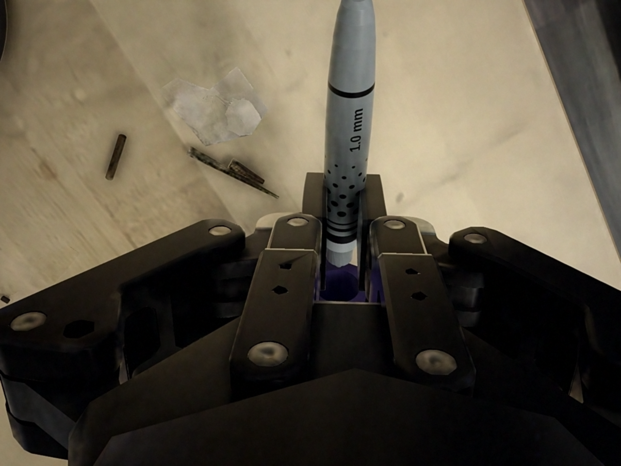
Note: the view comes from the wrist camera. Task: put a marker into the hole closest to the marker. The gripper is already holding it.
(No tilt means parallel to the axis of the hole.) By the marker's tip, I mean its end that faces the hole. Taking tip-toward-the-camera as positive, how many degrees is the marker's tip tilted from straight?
-11 degrees

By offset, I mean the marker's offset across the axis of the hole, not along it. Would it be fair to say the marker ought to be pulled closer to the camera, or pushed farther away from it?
pulled
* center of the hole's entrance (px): (337, 285)
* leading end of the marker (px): (338, 265)
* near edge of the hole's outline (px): (336, 302)
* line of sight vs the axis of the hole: 43°
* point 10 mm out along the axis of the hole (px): (338, 265)
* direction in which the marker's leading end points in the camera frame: [0.00, 0.61, 0.79]
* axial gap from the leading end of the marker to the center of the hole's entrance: 2.3 mm
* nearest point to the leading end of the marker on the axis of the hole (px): (337, 281)
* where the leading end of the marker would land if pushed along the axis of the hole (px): (338, 270)
